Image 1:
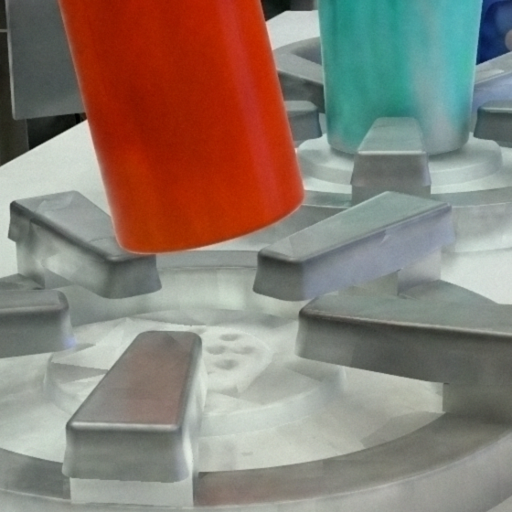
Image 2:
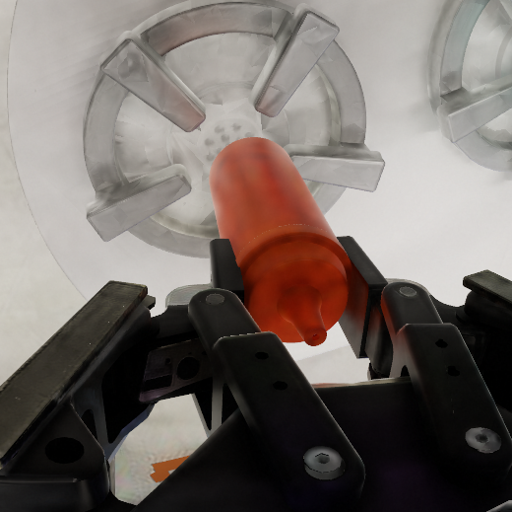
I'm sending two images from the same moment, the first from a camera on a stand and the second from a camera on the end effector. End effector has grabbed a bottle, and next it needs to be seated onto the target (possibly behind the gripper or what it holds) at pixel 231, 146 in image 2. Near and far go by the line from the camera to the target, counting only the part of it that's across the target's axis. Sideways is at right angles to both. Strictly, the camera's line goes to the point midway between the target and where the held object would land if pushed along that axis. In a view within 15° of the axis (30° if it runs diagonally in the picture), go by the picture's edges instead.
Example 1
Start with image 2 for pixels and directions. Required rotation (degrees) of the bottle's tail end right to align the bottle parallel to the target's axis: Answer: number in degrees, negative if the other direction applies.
0
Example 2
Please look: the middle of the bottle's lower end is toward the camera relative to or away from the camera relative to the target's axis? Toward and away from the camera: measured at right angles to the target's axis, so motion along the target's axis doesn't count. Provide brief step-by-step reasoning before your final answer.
Image 2: leading end at (251, 177), target at (231, 146)
Image 1: leading end at (212, 223), target at (191, 347)
Let g be the gap along the axis, d the offset away from image 2's camera, and s the offset to the right in image 2
s ≈ 2.9 mm
In image 2 it looks 15.2 mm out along the axis: 0.5 g + 0.87 d - 0.01 s = 15.2
In image 1 it looks 23.0 mm out along the axis: 0.94 g - 0.08 d + 0.34 s = 23.0
Solving: g = 23.7 mm, d = 3.9 mm
So: Away
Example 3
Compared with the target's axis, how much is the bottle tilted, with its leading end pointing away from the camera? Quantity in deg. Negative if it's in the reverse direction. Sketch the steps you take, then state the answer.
If it were straight, the bottle would be seen about 34° from end-on
It's seen about 21° from end-on
Its tail end leans 34 - 21 = 13° toward the camera, so its leading end points away from the camera
So: 13
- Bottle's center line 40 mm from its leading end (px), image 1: (157, 13)
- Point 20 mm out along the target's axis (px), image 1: (188, 246)
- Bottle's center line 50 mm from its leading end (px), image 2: (272, 227)
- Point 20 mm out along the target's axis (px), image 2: (240, 168)
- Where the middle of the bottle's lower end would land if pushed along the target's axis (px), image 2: (240, 150)
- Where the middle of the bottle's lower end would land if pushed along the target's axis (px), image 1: (215, 343)
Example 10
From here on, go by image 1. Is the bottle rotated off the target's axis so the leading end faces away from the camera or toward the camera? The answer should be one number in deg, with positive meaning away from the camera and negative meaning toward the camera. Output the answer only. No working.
-3
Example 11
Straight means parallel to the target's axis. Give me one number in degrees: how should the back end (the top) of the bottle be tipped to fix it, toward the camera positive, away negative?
+3°
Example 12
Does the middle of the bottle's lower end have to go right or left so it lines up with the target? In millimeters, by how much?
Left, 4.4 mm
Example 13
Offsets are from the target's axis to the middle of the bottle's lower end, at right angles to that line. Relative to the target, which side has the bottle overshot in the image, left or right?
Right
